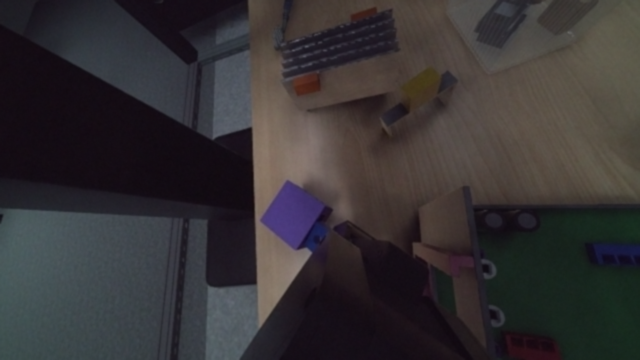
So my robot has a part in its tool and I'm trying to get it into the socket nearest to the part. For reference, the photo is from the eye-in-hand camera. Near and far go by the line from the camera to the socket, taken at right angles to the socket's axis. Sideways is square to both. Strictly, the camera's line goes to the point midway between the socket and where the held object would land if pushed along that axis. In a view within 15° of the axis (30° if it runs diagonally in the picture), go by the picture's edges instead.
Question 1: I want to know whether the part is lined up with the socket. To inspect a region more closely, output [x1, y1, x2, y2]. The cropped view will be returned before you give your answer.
[250, 180, 350, 280]
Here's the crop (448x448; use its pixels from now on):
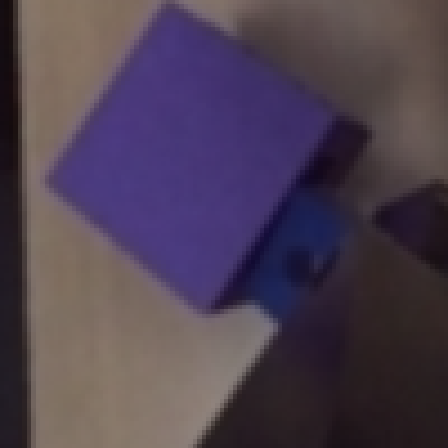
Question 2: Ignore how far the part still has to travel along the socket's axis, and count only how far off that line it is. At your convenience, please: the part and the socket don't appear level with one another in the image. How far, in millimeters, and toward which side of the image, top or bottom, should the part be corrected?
Toward the top, 3.7 mm
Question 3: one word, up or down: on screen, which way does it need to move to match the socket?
up
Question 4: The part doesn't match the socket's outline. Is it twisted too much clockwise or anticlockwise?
anticlockwise
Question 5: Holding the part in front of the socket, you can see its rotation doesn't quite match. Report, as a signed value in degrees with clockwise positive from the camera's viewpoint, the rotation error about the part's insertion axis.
-14 degrees
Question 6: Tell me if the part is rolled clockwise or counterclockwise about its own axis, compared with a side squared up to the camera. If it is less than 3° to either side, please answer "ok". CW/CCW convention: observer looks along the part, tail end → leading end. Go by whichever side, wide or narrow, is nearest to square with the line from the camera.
counterclockwise
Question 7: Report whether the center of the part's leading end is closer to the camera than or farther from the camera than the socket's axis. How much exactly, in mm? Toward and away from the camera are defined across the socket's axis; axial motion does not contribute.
Hard to tell from this view: probably between 13.0 mm closer and 4.0 mm farther. A closer look or another angle would help.
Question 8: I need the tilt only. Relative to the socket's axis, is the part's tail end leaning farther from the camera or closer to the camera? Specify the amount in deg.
14° closer
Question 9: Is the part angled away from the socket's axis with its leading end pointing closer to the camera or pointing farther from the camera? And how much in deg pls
14° farther
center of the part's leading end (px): [285, 237]
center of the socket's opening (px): [288, 217]
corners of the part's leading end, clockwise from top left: [297, 185], [327, 184], [274, 286], [242, 292]
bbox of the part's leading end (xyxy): [242, 184, 327, 292]
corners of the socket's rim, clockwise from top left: [318, 154], [337, 159], [260, 277], [235, 282]
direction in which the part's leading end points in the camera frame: [-0.69, -0.44, 0.57]
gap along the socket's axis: 2.0 mm
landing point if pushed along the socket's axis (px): [278, 232]
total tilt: 14°
